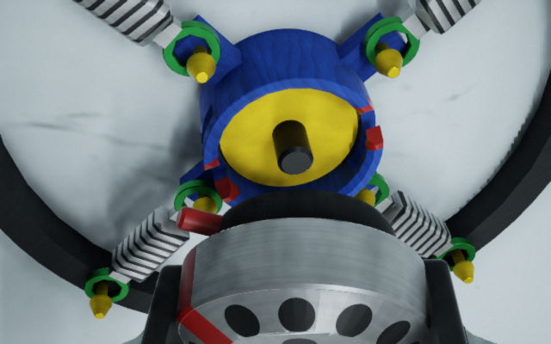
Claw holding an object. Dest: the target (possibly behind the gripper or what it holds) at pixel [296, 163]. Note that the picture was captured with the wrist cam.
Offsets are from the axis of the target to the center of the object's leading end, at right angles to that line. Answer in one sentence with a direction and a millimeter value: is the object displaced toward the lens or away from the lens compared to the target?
It is displaced 9.3 mm toward the lens.

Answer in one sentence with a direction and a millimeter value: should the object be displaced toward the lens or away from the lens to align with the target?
It should be displaced 9.3 mm away from the lens.

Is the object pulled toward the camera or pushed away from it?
pulled

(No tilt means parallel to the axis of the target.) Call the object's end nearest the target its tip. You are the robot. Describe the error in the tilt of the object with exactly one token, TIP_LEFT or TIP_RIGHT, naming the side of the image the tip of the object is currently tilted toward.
TIP_RIGHT

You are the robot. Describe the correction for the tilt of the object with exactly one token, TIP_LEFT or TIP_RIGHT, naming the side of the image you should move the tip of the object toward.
TIP_LEFT

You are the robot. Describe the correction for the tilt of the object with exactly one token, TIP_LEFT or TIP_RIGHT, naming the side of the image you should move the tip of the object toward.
TIP_LEFT

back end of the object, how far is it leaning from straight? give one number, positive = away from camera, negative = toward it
+14°

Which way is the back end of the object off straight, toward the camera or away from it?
Away from the camera, by 14°.

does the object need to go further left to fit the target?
no
